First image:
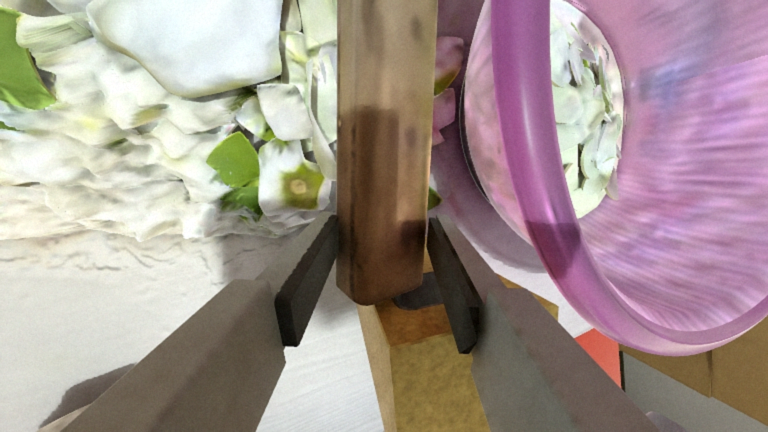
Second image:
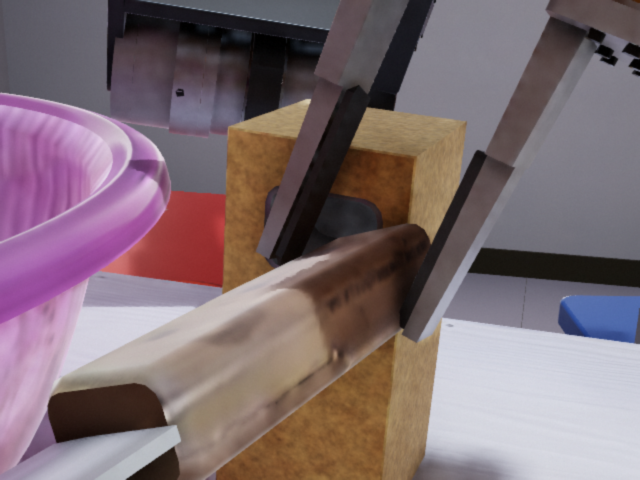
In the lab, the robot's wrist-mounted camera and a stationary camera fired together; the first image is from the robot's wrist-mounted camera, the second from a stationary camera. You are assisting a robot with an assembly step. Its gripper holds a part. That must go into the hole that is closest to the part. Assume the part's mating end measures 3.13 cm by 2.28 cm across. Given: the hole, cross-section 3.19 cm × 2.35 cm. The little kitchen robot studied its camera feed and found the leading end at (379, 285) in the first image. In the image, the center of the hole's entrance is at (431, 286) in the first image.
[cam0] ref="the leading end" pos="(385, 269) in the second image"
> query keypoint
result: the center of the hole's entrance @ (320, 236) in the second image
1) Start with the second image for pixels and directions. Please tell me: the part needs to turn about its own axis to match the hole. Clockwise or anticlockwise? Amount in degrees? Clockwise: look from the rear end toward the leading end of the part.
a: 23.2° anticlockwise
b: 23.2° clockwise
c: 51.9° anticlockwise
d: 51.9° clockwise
b

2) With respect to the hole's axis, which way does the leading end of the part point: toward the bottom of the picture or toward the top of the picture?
Down

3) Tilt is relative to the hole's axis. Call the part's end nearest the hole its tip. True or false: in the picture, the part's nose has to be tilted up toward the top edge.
True

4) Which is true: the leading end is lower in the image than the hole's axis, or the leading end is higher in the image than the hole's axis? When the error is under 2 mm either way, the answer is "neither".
Lower

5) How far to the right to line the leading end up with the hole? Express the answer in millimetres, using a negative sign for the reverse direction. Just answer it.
-20

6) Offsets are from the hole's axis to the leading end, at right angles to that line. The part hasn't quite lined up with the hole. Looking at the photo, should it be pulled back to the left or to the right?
It should be pulled back to the left.

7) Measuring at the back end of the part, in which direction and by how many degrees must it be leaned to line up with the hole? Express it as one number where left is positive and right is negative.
-6.3°

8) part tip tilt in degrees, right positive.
6.3

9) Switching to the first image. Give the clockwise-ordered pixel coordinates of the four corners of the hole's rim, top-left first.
(385, 281), (452, 268), (486, 292), (402, 310)

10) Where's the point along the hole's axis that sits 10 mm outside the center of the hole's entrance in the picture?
(430, 262)

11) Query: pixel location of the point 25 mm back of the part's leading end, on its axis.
(381, 224)

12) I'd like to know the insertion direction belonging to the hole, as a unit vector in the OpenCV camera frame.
[0.09, 0.98, 0.16]

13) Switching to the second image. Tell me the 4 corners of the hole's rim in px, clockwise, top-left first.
(271, 186), (379, 205), (371, 287), (266, 264)

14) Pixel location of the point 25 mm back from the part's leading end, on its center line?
(343, 295)

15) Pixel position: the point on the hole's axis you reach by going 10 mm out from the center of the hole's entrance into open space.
(306, 246)

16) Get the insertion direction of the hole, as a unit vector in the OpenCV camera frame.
[0.38, -0.28, 0.88]

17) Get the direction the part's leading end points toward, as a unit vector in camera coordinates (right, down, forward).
[0.47, -0.22, 0.85]

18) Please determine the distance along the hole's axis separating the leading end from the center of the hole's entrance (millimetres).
2

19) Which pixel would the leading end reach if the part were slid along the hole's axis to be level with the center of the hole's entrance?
(387, 267)

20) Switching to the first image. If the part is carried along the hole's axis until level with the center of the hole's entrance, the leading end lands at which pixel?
(379, 290)
